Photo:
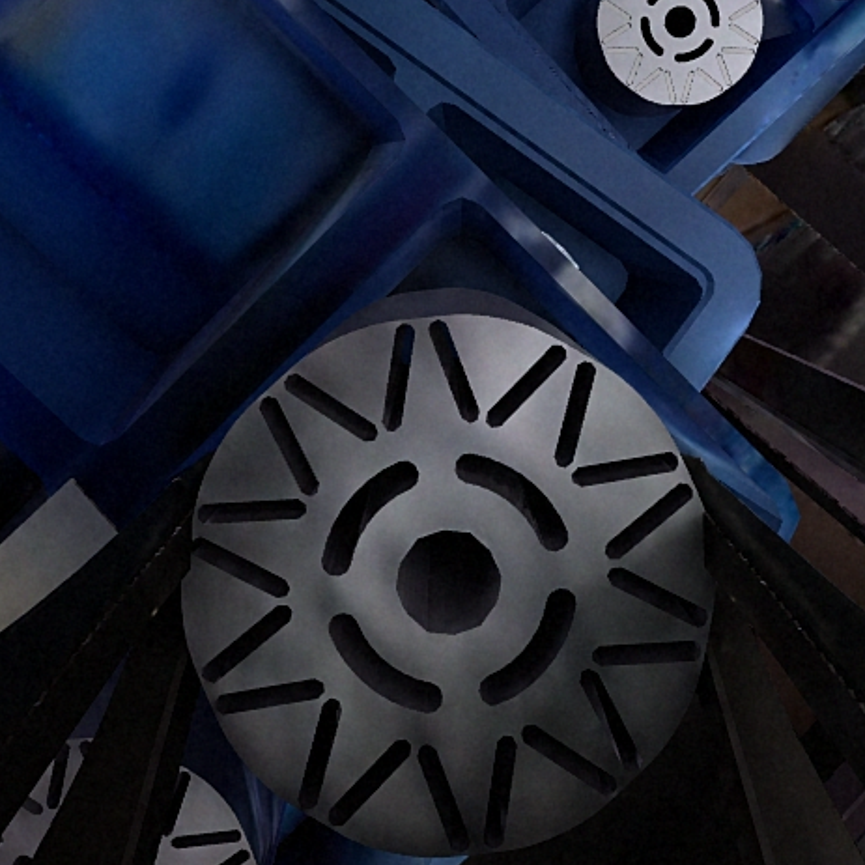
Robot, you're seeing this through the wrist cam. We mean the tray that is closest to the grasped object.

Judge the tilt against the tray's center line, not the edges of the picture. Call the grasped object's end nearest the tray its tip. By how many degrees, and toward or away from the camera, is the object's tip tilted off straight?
4.4 degrees, away from the camera.
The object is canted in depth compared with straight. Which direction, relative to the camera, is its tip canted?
Away from the camera
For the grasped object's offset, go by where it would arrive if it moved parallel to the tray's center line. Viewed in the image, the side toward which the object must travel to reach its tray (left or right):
Right
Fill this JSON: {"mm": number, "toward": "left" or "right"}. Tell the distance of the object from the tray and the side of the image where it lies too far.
{"mm": 5.0, "toward": "left"}
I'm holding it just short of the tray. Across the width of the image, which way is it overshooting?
To the left.
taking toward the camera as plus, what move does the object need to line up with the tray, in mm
-15.0 mm
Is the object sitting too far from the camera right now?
No
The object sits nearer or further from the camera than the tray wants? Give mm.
Nearer, 15.0 mm.
